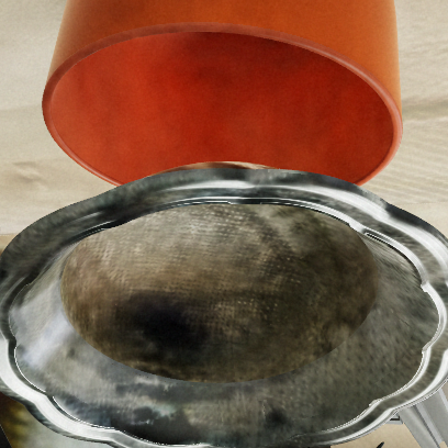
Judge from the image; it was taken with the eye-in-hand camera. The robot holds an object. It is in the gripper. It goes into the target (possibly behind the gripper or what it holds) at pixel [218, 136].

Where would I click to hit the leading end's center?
(216, 232)
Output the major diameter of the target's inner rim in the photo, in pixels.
344
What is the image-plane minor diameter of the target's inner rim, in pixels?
173
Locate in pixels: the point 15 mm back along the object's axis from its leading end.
(219, 290)
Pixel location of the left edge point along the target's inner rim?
(51, 121)
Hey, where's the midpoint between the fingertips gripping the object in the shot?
(131, 309)
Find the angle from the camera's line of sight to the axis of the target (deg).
60.3
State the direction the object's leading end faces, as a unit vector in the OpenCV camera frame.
[0.00, -0.74, 0.67]
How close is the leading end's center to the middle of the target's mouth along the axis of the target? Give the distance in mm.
20.1 mm
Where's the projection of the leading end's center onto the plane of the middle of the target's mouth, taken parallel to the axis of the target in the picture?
(225, 146)
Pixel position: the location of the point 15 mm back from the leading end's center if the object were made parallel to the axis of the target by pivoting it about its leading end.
(210, 301)
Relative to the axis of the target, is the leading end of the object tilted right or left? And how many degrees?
6.0° left
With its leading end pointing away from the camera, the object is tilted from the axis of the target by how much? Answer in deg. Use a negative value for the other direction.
19.2
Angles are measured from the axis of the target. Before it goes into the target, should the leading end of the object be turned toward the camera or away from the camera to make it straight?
toward
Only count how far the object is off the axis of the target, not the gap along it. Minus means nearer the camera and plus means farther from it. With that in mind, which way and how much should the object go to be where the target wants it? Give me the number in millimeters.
-4.0 mm
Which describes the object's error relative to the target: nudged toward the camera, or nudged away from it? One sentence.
It's nudged away from the camera.
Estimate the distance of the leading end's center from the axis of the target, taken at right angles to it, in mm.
4.3
